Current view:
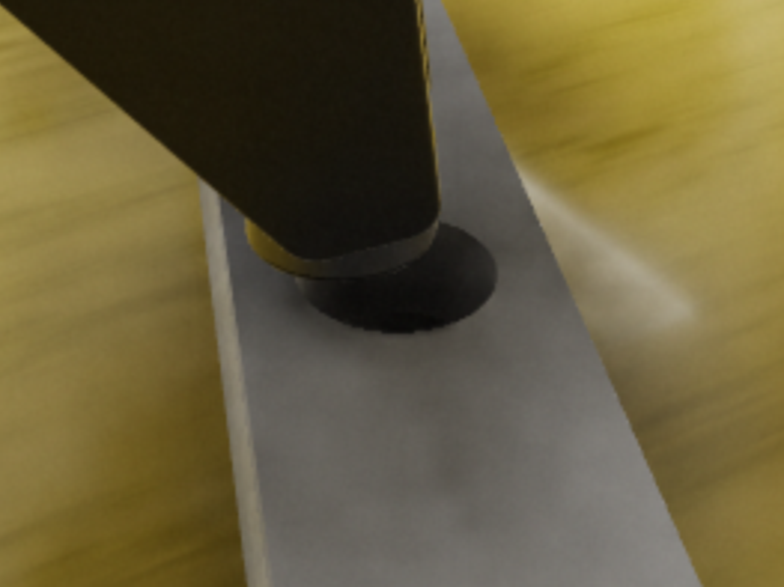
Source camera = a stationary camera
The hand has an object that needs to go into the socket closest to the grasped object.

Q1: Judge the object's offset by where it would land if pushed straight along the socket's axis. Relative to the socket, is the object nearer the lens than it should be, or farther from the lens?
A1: Farther
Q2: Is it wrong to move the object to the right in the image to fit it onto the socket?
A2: No
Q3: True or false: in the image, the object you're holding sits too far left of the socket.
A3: True
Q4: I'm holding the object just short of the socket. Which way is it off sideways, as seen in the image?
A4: Left.
